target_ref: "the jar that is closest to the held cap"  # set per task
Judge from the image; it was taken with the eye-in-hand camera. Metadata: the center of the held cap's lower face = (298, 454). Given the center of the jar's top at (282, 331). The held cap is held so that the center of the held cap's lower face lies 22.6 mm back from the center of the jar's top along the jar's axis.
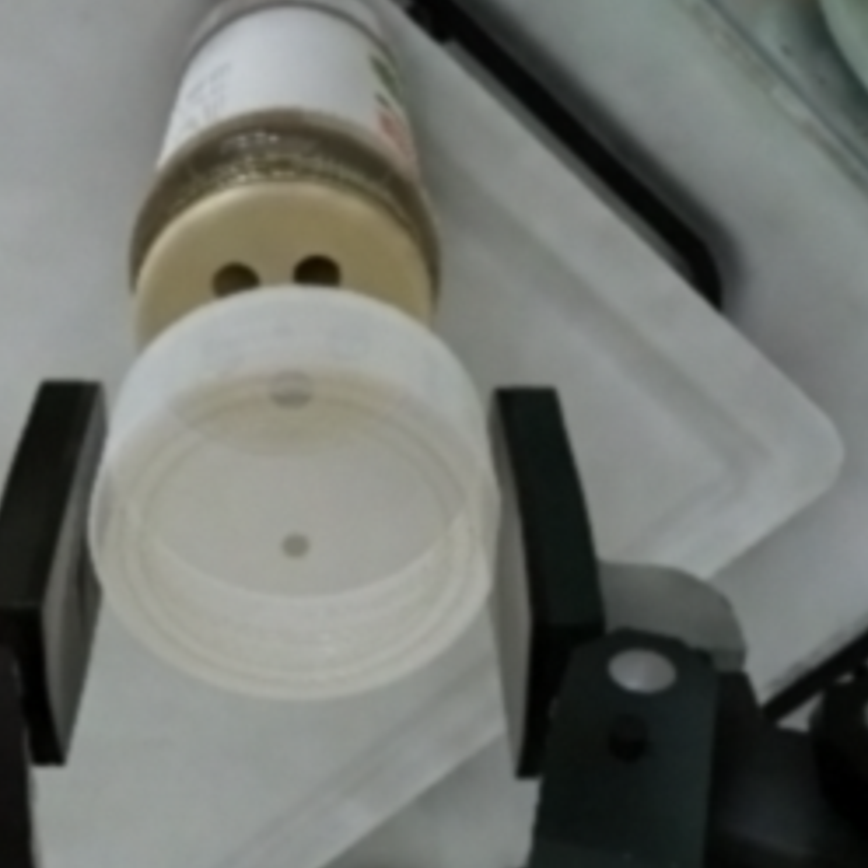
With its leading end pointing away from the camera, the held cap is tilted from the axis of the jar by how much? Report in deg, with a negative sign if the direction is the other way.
-1
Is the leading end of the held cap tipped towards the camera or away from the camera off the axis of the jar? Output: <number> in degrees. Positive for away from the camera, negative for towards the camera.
-1
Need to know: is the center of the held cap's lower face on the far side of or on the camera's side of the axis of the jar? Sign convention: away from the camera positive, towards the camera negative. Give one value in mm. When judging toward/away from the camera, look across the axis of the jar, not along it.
4.4
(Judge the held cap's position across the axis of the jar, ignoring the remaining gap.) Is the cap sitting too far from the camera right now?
Yes
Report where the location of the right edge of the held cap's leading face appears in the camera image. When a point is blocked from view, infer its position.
(486, 462)
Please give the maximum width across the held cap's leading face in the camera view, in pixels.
377
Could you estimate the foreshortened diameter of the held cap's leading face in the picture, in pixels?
317
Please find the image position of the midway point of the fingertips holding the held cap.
(298, 446)
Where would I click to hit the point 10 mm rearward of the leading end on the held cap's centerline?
(296, 503)
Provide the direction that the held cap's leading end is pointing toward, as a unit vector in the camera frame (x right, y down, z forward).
[0.02, -0.47, 0.88]
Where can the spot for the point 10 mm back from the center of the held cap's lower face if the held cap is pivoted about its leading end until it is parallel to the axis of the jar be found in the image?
(296, 502)
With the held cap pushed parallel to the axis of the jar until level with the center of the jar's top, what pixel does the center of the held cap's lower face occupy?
(300, 362)
